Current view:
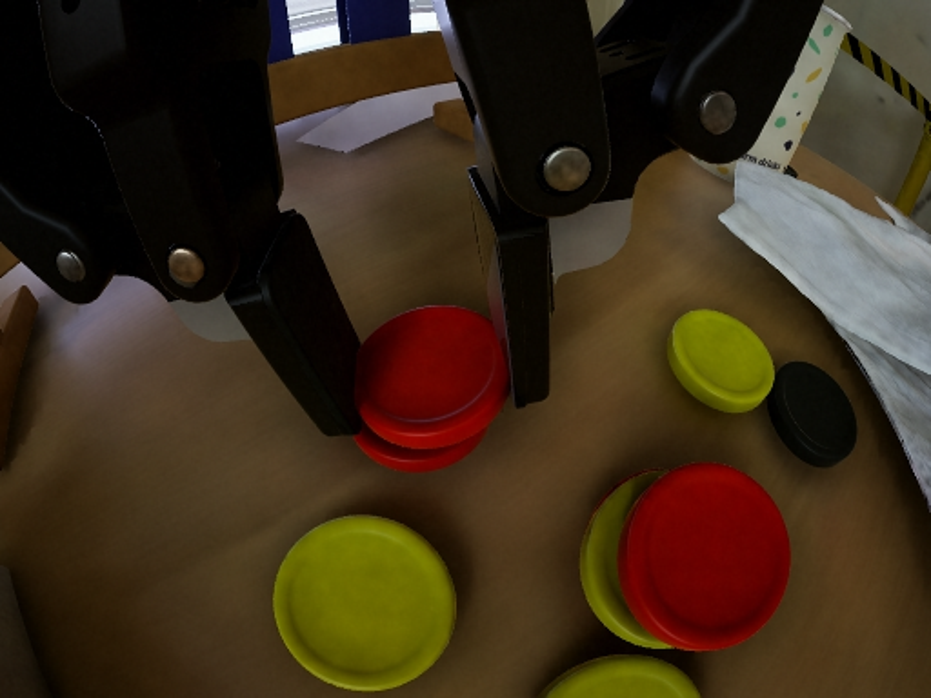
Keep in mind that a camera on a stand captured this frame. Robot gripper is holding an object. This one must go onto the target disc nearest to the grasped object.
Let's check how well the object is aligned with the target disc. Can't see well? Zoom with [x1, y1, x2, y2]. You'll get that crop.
[330, 200, 660, 530]
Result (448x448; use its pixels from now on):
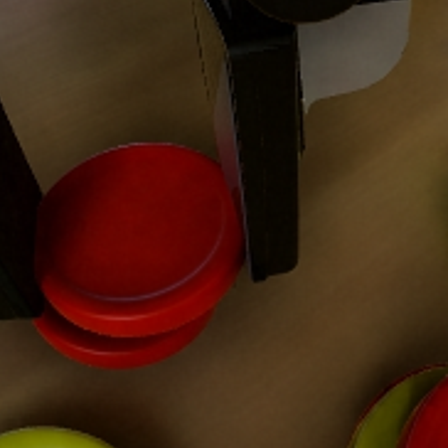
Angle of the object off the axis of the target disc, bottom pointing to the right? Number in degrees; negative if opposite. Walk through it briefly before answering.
Bottom at [140, 242]
10 mm back along its center line: [125, 198]
If it were straight, that would be at [134, 197]
The difference has a component of 8.9 px to the left
At about 7.51 px/mm, that's 8.9 / 7.51 = 1.2 mm
Its upper end leans asin(1.2 / 10) = 7° that way, so its bottom points to the right
So: 7
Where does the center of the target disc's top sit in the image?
[118, 261]
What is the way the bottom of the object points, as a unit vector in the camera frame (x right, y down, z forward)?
[0.13, 0.64, 0.75]
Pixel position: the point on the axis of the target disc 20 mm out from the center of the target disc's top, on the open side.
[101, 169]
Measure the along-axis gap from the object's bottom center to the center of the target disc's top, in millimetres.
4.2 mm
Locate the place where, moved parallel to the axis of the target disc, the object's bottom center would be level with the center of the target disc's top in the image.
[142, 259]
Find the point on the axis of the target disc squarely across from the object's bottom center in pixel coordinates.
[115, 244]
